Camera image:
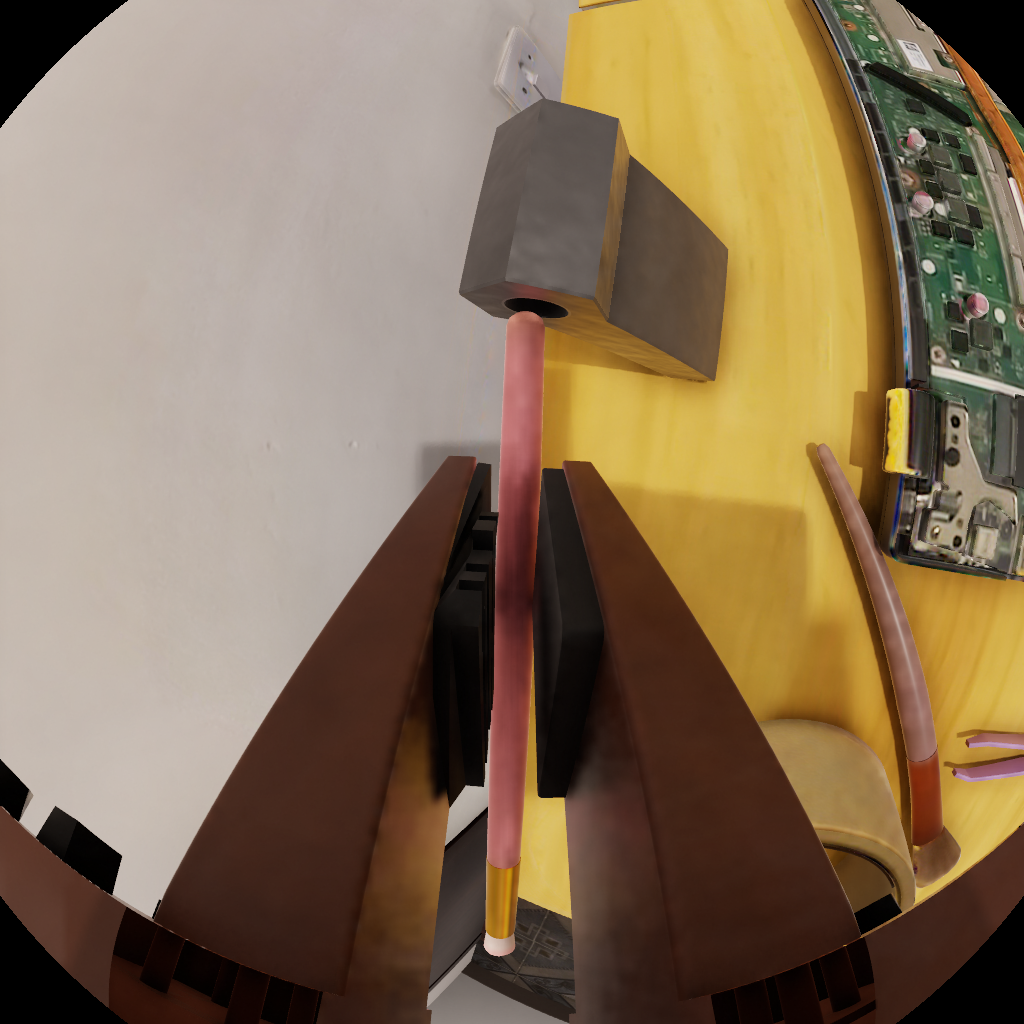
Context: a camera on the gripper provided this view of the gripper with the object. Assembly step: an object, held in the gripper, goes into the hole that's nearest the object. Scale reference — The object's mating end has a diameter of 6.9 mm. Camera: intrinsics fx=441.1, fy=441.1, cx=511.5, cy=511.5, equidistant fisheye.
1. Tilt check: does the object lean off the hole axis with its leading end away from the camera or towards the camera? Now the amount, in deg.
away, 8.6°
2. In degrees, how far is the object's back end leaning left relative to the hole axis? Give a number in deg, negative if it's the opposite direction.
-7.2
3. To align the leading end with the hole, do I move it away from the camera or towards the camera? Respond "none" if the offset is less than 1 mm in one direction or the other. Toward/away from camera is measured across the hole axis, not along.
none
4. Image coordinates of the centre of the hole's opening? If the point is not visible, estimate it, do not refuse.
(536,308)
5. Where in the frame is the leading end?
(526,314)
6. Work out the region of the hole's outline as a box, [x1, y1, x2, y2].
[504, 298, 568, 318]
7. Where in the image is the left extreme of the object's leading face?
(508,313)
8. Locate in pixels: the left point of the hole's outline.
(504,303)
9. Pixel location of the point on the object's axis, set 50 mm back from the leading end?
(515,598)
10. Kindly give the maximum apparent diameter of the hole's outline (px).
65 px
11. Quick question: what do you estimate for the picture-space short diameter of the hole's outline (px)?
17 px
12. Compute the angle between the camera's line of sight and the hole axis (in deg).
73.9°
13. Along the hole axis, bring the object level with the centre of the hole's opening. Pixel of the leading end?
(527,307)
